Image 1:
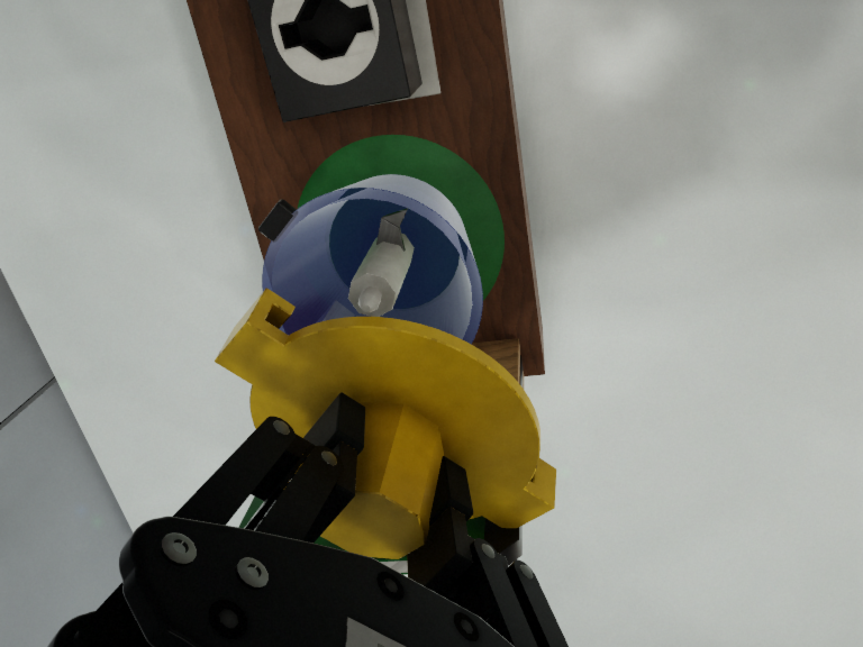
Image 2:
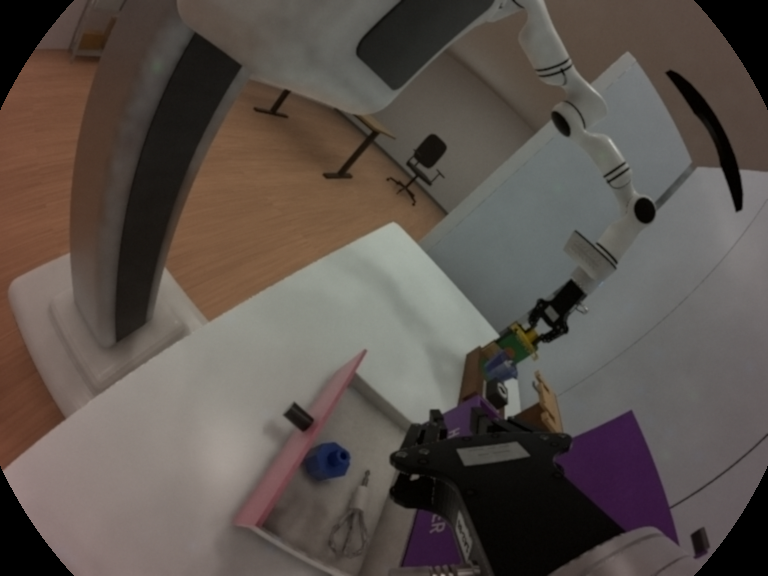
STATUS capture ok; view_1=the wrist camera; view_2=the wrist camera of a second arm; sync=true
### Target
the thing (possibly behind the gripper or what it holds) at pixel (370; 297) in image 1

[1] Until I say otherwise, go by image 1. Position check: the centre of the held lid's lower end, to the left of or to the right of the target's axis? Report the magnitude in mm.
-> 17.9 mm right

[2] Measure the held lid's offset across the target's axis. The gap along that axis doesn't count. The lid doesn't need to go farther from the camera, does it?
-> No, it doesn't.

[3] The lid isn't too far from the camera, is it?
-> Yes, it is.

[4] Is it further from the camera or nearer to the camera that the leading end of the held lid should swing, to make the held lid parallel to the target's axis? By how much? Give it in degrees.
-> 15° further

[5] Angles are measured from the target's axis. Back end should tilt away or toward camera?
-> toward
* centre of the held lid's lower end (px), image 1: (402, 400)
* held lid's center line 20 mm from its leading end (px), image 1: (383, 465)
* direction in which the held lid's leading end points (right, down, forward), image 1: [0.17, -0.65, 0.74]
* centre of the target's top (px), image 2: (509, 362)
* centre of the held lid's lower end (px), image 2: (522, 343)
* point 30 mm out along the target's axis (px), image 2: (521, 355)
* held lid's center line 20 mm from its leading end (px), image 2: (530, 338)
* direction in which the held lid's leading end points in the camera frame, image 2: [-0.78, 0.58, 0.23]
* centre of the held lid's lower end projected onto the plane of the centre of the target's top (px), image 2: (505, 355)
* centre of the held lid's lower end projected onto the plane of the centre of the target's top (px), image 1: (424, 321)

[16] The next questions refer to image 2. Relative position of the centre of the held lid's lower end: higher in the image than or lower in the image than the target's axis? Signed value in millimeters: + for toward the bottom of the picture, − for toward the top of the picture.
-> -17.9

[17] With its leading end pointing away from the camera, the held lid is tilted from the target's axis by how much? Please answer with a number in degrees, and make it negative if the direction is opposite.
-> -15
